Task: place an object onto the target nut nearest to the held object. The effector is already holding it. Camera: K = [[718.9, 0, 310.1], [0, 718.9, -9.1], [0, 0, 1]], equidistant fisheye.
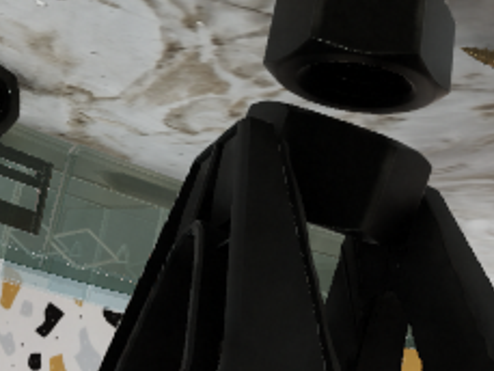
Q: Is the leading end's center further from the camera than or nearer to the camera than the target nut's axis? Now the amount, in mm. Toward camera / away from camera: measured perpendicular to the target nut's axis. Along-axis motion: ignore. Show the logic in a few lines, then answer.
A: Leading end at [344, 128], target nut at [355, 87]
Gap along the axis ≈ 5.0 mm
Pushed straight on, it lands at [349, 90]
Its miss has a component of 4.3 px further from the camera
Scale that way ≈ 2.8 px/mm
Offset = 4.3 / 2.8 = 1.5 mm
Answer: 1.5 mm further
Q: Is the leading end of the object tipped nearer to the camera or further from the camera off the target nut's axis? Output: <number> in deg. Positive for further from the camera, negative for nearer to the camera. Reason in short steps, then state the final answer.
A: If it were straight, the object would be seen about 73° from end-on
It's seen about 85° from end-on
Its rear end leans 85 - 73 = 12° further from the camera, so its leading end points nearer to the camera
Answer: -12
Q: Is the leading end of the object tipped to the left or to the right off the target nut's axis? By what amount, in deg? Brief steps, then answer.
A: Leading end at [344, 128]
10 mm back along its center line: [316, 204]
If it were straight, that would be at [331, 206]
The difference has a component of 15.2 px to the left
At about 8.32 px/mm, that's 15.2 / 8.32 = 1.8 mm
Its rear end leans asin(1.8 / 10) = 10° that way, so its leading end points to the right
Answer: 10 degrees right
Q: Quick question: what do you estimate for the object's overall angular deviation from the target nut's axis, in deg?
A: 16
